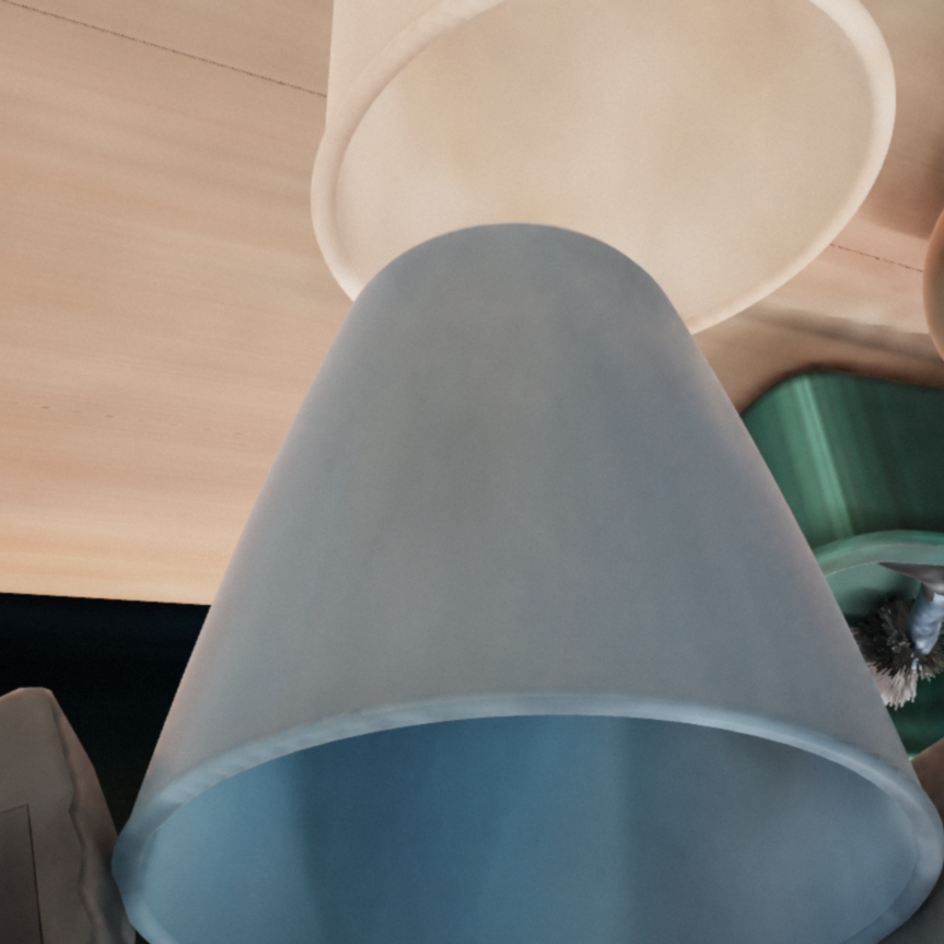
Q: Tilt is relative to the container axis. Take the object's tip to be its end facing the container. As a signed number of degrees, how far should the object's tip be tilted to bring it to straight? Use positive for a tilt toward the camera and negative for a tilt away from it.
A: +15°

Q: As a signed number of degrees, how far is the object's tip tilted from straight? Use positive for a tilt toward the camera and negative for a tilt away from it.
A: -15°

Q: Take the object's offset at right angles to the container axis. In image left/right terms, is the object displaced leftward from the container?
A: Yes

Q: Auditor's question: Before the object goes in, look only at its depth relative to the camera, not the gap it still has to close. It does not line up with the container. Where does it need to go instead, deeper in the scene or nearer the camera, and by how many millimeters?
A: Deeper in the scene, 3 mm

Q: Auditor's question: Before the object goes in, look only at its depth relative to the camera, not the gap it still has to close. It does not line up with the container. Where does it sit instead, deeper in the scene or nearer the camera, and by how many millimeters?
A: Nearer the camera, 3 mm

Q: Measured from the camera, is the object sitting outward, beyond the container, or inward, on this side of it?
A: Inward

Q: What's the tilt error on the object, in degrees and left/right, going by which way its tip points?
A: 4° right

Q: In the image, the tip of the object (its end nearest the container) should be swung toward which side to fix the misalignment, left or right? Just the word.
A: left
